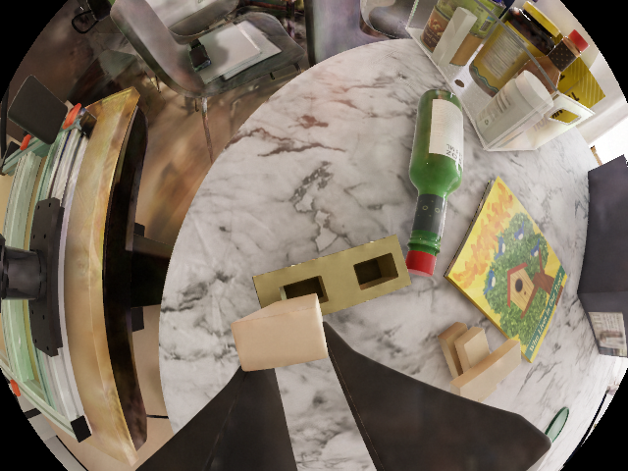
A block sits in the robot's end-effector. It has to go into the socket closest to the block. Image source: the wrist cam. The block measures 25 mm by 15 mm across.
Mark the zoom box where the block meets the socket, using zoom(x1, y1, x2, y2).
zoom(220, 250, 340, 370)
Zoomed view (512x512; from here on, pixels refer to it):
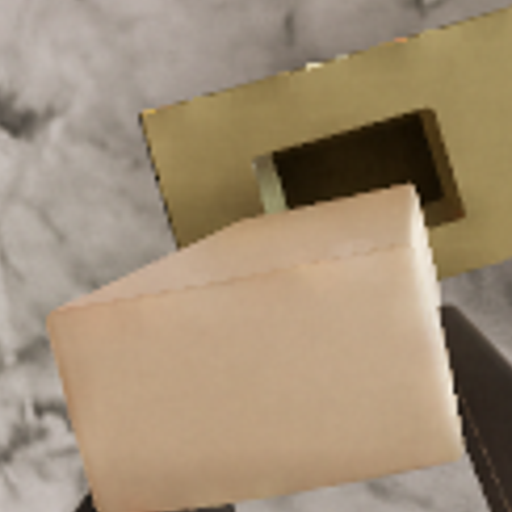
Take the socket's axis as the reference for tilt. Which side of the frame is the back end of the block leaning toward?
Left
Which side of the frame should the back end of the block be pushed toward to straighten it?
Right
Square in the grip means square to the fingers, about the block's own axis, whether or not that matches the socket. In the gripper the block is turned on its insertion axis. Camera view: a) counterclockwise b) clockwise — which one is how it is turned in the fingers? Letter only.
b
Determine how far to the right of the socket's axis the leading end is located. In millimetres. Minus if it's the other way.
-3.0
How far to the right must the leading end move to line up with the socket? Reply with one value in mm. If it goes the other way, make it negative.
3.0
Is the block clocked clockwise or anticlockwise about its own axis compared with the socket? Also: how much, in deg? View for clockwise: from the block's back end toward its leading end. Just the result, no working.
3 deg clockwise
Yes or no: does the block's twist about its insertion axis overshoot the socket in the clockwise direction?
Yes
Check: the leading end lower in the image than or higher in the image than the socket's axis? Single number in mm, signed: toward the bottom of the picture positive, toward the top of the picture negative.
9.0
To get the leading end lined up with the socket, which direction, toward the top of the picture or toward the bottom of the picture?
Up
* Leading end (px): [336, 255]
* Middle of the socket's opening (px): [358, 189]
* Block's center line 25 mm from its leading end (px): [319, 281]
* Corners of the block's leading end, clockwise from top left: [236, 221], [413, 182], [438, 287], [261, 325]
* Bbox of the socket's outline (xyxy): [250, 105, 467, 271]
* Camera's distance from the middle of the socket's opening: 14.1 cm
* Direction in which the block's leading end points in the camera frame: [0.01, 0.19, 0.98]
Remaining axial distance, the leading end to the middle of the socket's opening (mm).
Hard to tell when looking along the axis: probably 0 to 7 mm. A look from the side would help.
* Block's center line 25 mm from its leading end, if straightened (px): [333, 286]
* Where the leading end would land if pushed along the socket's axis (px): [337, 252]
